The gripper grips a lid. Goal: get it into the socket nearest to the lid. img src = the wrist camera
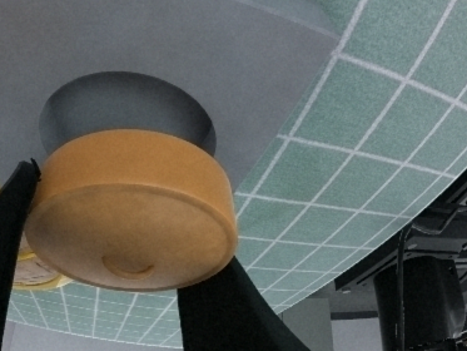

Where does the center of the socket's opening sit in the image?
[125, 145]
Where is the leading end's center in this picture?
[133, 202]
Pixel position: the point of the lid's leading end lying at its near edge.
[146, 129]
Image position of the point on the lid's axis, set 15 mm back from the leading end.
[130, 243]
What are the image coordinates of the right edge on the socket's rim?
[213, 158]
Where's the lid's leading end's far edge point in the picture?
[125, 249]
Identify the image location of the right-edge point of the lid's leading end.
[226, 212]
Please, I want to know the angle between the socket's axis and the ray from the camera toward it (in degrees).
48
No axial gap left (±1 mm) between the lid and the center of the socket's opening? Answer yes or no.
no
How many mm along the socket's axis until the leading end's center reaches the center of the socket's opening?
21.5 mm
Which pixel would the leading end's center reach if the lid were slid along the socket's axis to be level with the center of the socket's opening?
[139, 152]
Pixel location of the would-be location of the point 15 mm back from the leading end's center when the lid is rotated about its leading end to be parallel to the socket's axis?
[127, 245]
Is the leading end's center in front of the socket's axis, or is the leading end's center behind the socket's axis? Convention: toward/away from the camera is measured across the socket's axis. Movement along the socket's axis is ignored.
behind
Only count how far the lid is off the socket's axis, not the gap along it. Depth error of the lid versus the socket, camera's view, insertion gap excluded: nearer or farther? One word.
farther
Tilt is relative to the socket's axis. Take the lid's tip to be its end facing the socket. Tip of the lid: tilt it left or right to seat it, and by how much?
Right by 2°
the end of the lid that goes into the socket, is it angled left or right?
left
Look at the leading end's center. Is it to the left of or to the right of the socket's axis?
right
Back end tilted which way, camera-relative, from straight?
Toward the camera.
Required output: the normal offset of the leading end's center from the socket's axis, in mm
5.9
